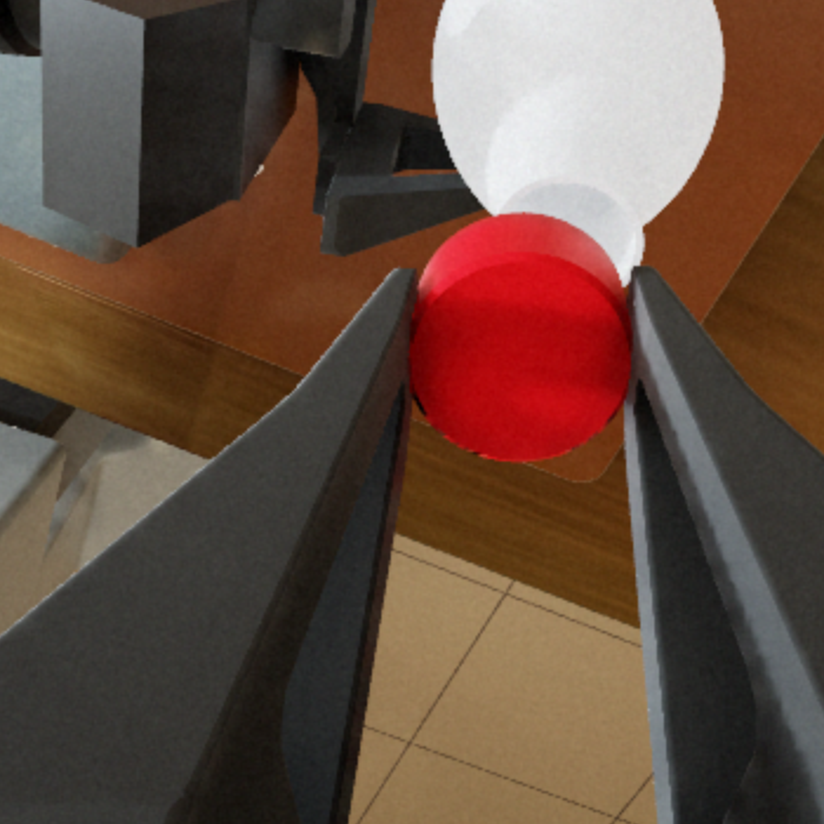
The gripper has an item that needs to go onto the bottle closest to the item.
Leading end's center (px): (521, 310)
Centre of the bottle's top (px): (567, 244)
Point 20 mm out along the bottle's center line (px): (563, 316)
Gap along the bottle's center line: 0.0139 m
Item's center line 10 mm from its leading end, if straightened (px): (515, 352)
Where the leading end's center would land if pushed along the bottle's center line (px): (527, 261)

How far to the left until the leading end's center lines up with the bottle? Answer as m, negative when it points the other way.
-0.0061

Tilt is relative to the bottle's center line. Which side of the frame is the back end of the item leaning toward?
Right

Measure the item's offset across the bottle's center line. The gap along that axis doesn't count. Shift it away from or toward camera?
Toward

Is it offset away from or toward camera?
Away

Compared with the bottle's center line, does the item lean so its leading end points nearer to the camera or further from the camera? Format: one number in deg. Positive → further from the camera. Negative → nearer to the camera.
8

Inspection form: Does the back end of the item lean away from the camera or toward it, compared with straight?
The back end leans 8° toward the camera.
